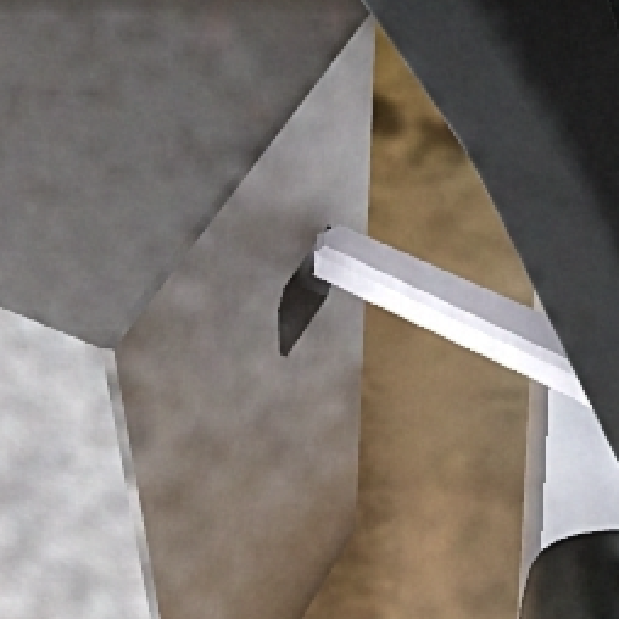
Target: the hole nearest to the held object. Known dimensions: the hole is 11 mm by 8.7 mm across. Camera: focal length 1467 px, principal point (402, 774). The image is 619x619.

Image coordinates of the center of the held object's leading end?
(316, 245)
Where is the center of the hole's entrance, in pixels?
(306, 292)
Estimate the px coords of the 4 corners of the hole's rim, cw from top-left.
(334, 216), (333, 288), (279, 366), (277, 296)
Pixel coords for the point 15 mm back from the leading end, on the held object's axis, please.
(466, 313)
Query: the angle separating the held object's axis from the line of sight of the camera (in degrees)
71
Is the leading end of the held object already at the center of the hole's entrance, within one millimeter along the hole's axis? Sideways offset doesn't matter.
yes
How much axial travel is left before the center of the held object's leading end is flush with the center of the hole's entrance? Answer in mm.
0.1 mm
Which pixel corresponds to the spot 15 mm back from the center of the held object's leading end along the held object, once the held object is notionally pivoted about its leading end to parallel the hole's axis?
(470, 304)
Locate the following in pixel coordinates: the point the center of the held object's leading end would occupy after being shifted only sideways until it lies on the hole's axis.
(307, 292)
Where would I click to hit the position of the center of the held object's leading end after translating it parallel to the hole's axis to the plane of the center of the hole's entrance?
(316, 245)
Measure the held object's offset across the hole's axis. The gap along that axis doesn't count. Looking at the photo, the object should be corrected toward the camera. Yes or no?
No
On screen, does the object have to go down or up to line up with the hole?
Down
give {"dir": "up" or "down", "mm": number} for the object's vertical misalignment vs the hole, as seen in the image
{"dir": "up", "mm": 4.1}
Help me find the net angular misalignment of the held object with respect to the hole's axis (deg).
3
